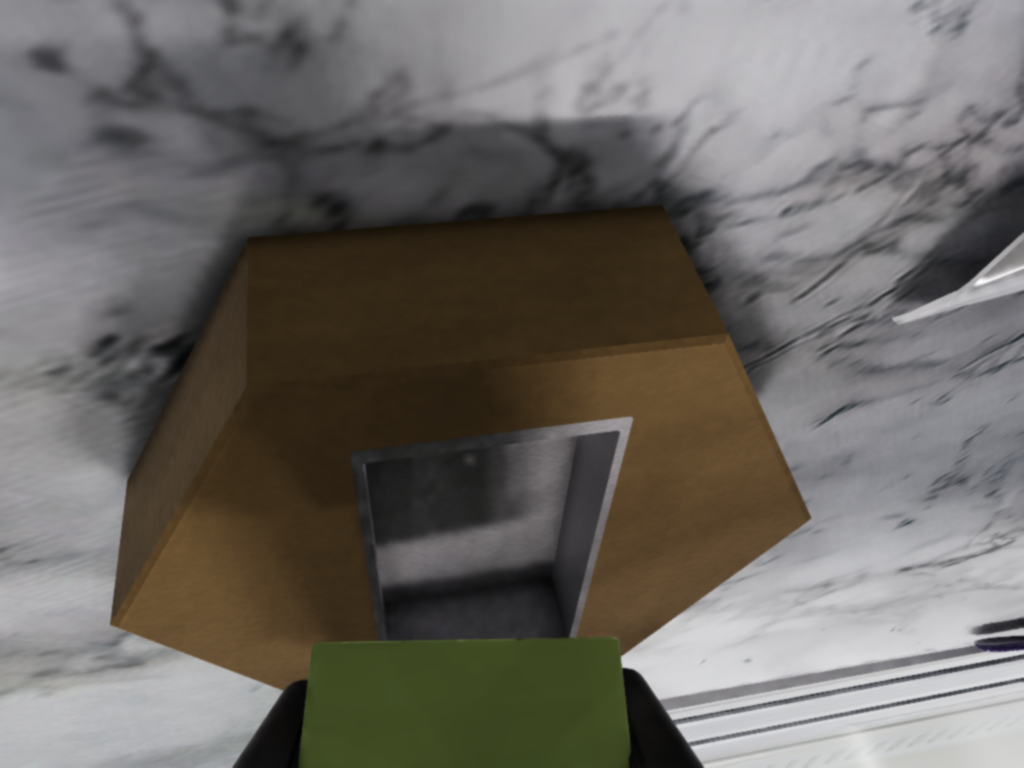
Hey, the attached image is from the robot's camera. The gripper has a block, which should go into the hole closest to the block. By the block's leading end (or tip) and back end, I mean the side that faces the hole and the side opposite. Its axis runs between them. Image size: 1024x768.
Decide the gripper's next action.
Tilt the block's back end 10° to the right and 4° nearer to the camera, pivoting on its leading end. Move the block 6.4 mm to the right and 4.1 mm further from the camera. Then push it straight in.

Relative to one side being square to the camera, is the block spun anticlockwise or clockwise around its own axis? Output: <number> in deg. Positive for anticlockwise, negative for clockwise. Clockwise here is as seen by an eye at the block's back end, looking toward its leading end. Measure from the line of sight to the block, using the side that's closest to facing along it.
0

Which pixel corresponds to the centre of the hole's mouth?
(486, 571)

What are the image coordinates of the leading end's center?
(468, 719)

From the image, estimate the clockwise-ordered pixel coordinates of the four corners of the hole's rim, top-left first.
(362, 463), (620, 430), (568, 642), (390, 672)

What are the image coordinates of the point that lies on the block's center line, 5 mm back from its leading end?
(468, 759)

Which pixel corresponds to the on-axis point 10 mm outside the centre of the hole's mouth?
(498, 631)

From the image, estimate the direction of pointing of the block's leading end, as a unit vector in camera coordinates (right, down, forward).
[-0.03, -0.81, 0.59]

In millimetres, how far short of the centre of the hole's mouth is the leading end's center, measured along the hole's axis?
23.1 mm

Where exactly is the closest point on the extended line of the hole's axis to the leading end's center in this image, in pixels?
(516, 719)

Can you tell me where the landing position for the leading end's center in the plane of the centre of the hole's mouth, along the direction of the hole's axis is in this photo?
(443, 566)
